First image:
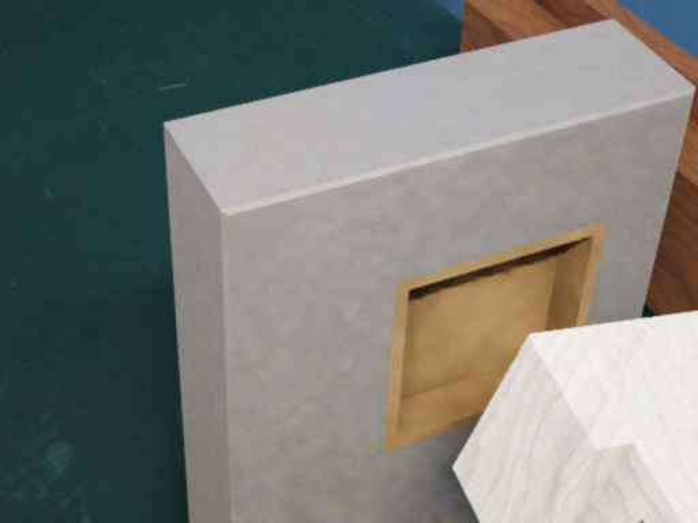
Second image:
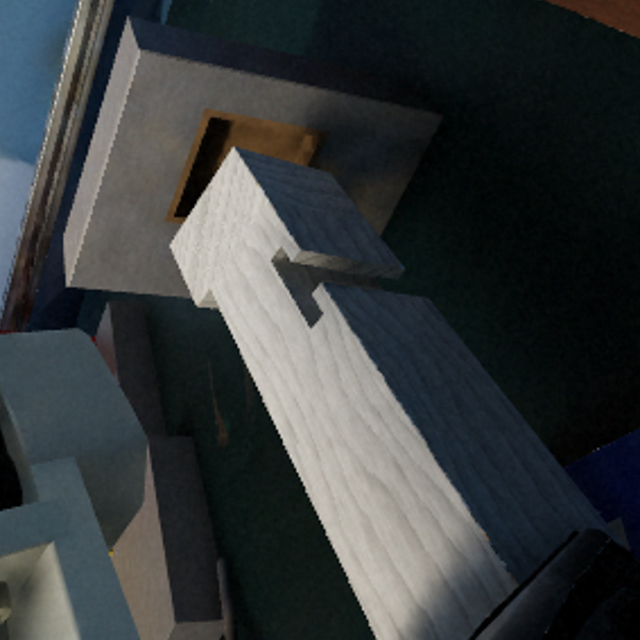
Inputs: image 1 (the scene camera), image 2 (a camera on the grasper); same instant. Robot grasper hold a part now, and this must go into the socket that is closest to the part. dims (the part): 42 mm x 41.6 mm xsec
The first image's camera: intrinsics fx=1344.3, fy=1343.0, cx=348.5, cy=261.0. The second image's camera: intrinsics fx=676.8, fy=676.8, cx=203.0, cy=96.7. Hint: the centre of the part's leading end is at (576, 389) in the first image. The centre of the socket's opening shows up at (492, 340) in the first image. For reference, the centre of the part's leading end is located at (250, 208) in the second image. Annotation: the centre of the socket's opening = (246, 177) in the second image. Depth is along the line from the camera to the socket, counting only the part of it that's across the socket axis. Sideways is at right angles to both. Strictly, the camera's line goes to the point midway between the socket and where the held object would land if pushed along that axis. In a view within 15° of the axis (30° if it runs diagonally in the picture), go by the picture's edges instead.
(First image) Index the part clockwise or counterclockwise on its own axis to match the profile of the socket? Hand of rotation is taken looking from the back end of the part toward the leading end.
Counterclockwise
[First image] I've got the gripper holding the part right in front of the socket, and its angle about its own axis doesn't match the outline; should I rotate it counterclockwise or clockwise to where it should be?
Rotate it 11° counterclockwise.
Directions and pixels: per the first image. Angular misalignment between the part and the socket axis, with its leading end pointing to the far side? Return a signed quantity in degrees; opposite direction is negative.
-6
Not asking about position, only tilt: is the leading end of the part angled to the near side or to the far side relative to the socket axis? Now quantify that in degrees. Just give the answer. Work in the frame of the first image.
Near side, 6°
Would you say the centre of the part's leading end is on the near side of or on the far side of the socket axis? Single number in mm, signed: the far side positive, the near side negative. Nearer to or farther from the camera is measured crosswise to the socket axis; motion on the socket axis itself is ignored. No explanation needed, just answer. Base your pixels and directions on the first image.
-4.2
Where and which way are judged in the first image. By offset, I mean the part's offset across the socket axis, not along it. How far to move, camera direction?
4.2 mm away from the camera.
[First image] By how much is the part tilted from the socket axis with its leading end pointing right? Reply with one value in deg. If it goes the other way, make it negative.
+8
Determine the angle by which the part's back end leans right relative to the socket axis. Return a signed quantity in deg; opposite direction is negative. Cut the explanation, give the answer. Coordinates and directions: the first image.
-8
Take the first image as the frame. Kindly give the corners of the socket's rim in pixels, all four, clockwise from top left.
(408, 290), (593, 235), (564, 383), (395, 441)
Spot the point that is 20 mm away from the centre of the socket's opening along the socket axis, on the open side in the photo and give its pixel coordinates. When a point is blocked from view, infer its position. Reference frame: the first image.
(542, 403)
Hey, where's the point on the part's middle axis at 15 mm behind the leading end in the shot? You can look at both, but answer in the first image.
(613, 451)
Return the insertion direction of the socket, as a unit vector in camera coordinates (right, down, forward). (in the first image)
[-0.43, -0.59, 0.68]
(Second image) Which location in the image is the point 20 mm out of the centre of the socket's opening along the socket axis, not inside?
(262, 210)
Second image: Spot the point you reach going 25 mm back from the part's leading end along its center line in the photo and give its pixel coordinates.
(284, 262)
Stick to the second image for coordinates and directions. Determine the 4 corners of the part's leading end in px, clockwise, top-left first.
(233, 145), (329, 172), (265, 261), (168, 245)
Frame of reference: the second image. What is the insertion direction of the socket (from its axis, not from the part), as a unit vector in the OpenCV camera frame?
[-0.21, -0.46, 0.86]
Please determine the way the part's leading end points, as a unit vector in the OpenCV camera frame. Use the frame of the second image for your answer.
[-0.35, -0.54, 0.77]
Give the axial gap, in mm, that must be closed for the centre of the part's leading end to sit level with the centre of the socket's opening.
25.1 mm
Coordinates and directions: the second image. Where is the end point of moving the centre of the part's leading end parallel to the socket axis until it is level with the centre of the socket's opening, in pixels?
(231, 166)
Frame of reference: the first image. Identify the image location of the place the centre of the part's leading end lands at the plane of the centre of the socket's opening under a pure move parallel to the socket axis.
(510, 310)
